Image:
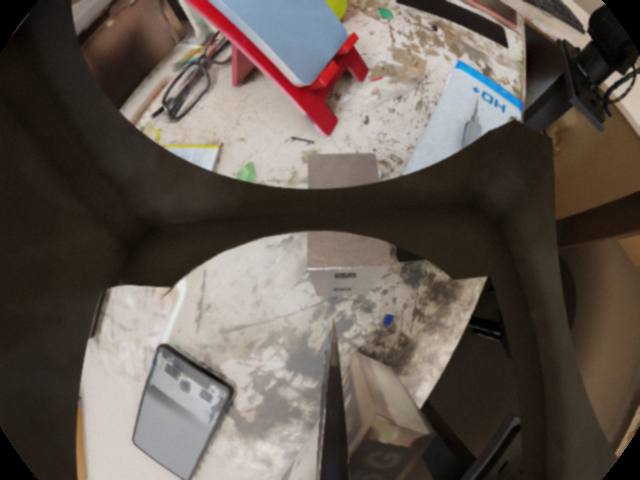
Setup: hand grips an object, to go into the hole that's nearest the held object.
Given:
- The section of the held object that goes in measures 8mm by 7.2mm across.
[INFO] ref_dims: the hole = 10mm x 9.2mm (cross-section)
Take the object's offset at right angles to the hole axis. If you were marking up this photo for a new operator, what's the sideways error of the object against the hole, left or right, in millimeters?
Left, 6.6 mm

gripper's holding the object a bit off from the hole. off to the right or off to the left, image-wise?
to the left

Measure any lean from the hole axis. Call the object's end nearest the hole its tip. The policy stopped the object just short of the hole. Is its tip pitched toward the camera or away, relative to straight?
Its tip is pitched away from the camera.

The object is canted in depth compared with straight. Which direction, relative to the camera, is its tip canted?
Away from the camera
